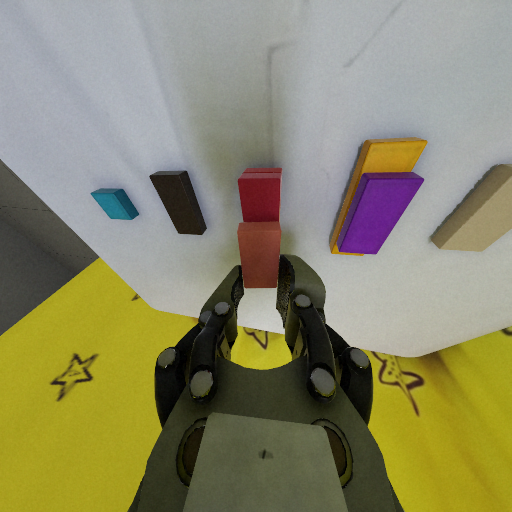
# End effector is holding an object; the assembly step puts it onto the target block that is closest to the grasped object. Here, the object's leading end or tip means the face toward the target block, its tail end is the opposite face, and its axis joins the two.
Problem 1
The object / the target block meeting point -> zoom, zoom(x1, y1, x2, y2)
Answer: zoom(180, 150, 340, 310)
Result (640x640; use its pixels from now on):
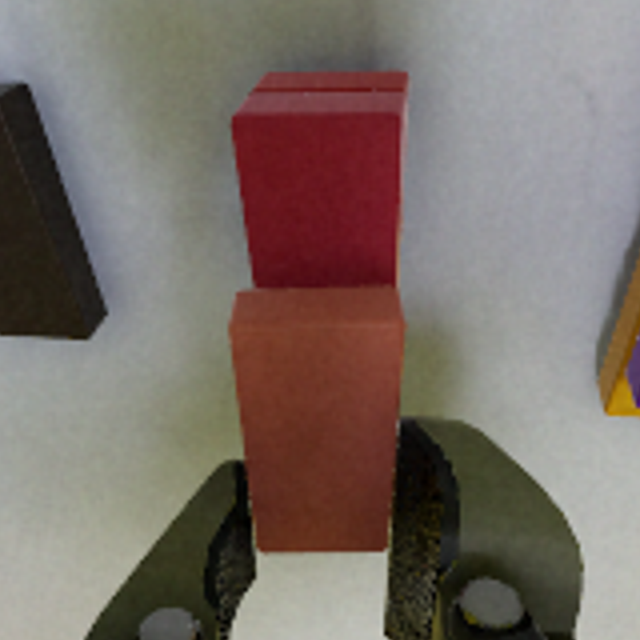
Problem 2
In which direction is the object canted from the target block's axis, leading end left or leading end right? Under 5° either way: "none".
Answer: left
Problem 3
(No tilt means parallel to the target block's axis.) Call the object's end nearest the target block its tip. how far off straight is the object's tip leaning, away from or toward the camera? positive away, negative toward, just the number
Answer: +7°
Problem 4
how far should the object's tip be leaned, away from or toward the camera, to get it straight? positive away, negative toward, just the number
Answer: -7°
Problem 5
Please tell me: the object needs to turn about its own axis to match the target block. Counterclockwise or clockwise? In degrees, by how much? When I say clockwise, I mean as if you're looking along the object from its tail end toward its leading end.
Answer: 2° counterclockwise
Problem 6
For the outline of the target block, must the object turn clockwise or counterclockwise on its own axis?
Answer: counterclockwise
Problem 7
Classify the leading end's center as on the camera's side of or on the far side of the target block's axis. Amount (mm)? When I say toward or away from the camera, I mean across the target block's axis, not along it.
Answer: 23 mm to the far side
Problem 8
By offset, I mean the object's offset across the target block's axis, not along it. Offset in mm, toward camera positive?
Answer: -23 mm
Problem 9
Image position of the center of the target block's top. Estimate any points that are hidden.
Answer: (321, 275)
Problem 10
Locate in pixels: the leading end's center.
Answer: (319, 415)
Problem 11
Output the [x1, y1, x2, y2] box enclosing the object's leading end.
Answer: [233, 283, 399, 513]
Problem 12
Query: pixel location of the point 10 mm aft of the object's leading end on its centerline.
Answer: (319, 448)
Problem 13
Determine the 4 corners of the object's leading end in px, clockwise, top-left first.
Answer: (233, 287), (399, 283), (383, 511), (260, 513)
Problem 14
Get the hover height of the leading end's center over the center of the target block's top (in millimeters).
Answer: 15
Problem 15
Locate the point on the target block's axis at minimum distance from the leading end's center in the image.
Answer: (308, 318)
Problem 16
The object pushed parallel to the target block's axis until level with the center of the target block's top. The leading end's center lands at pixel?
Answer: (330, 370)
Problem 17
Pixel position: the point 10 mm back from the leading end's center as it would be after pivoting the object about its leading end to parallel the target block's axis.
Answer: (310, 450)
